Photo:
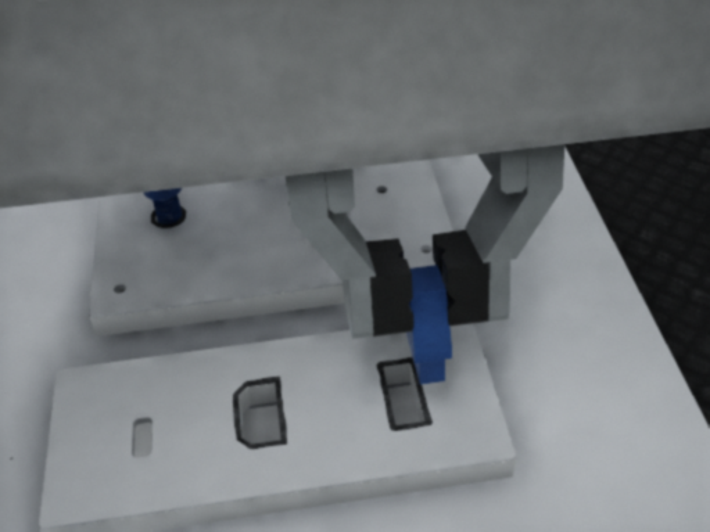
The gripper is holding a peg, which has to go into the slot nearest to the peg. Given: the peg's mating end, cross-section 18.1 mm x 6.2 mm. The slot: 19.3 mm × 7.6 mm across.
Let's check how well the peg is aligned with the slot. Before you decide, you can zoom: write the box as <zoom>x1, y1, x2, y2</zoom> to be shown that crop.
<zoom>340, 260, 550, 470</zoom>
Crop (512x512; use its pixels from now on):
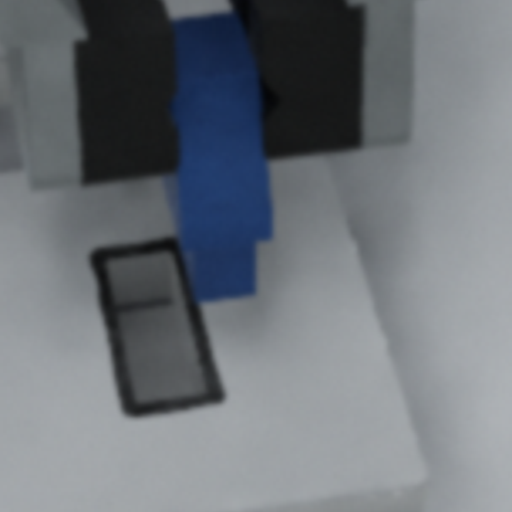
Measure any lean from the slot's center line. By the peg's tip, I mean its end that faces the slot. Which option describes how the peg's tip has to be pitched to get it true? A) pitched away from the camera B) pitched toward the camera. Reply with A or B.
A
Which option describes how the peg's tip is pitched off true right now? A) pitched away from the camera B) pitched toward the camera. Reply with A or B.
B
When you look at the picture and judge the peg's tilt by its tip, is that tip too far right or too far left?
The tip is too far right.
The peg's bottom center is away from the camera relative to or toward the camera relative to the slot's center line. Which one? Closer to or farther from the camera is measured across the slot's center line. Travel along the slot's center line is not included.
Away
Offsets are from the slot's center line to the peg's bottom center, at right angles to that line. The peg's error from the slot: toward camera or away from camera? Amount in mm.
Away from camera, 4.4 mm.
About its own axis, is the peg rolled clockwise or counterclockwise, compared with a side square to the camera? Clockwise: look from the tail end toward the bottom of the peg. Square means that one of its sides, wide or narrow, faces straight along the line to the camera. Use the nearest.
Counterclockwise
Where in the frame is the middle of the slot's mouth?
[154, 324]
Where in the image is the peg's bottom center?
[207, 238]
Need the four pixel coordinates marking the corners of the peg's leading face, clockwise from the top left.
[162, 184], [219, 176], [255, 296], [195, 304]
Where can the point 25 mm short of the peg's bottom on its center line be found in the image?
[204, 48]
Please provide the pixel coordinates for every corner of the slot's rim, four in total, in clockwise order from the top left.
[104, 257], [173, 248], [207, 394], [134, 404]
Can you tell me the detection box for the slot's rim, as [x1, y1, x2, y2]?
[104, 248, 207, 404]
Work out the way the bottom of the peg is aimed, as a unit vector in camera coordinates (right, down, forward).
[0.06, 0.79, 0.61]
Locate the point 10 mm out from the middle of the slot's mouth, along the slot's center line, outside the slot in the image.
[154, 263]
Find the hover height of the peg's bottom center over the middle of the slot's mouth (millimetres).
8.9 mm
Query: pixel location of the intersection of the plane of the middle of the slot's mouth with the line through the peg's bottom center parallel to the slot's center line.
[206, 292]
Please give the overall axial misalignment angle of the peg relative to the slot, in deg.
7.1°
